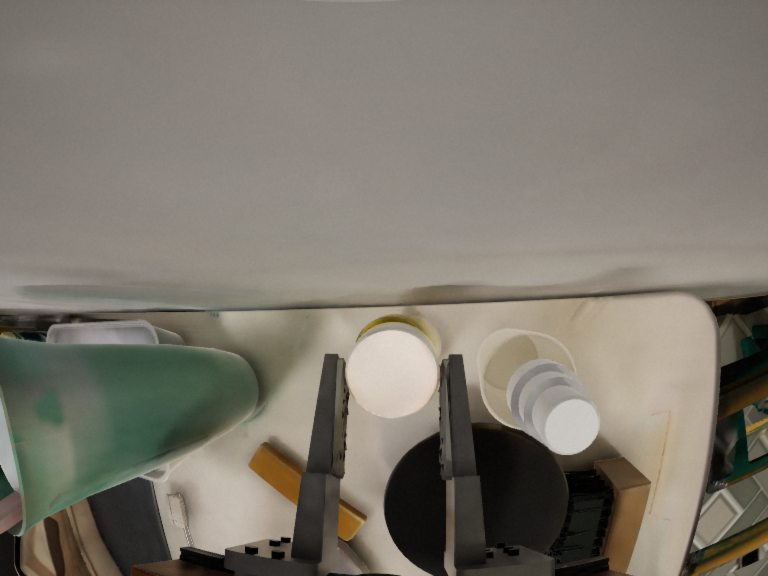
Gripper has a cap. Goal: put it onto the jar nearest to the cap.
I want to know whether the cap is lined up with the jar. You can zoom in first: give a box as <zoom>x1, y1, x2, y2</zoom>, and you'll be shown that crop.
<zoom>300, 250, 500, 450</zoom>
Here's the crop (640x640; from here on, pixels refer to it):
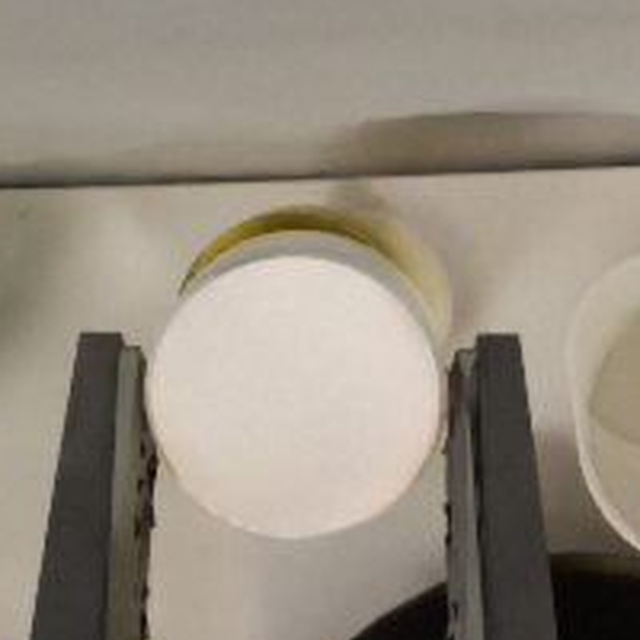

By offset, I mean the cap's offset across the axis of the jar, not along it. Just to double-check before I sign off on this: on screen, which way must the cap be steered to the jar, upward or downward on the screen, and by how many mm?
Upward, 1.8 mm

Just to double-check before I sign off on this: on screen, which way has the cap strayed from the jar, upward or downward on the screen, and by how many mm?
Downward, 1.8 mm

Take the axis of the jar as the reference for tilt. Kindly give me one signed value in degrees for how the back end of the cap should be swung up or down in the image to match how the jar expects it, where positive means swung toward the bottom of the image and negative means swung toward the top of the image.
-6°

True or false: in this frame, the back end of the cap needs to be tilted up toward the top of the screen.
True

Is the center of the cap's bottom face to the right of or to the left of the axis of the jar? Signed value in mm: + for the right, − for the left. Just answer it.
7.4

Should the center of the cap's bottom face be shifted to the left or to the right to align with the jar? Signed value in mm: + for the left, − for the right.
7.4

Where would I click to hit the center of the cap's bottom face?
(301, 369)

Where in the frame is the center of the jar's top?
(269, 339)

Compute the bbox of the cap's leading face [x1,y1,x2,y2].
[162, 229, 442, 502]

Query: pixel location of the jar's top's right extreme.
(372, 341)

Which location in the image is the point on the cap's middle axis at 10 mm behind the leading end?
(296, 390)

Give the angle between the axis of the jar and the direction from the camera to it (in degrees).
14

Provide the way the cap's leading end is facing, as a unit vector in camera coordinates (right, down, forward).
[0.07, -0.02, 1.00]

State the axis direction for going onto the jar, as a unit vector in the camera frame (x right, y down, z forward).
[0.23, 0.09, 0.97]

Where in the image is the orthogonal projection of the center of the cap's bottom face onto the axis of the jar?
(236, 351)

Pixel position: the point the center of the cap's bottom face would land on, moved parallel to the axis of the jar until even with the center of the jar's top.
(327, 354)

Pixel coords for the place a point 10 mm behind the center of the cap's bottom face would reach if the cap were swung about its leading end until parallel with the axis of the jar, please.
(282, 379)
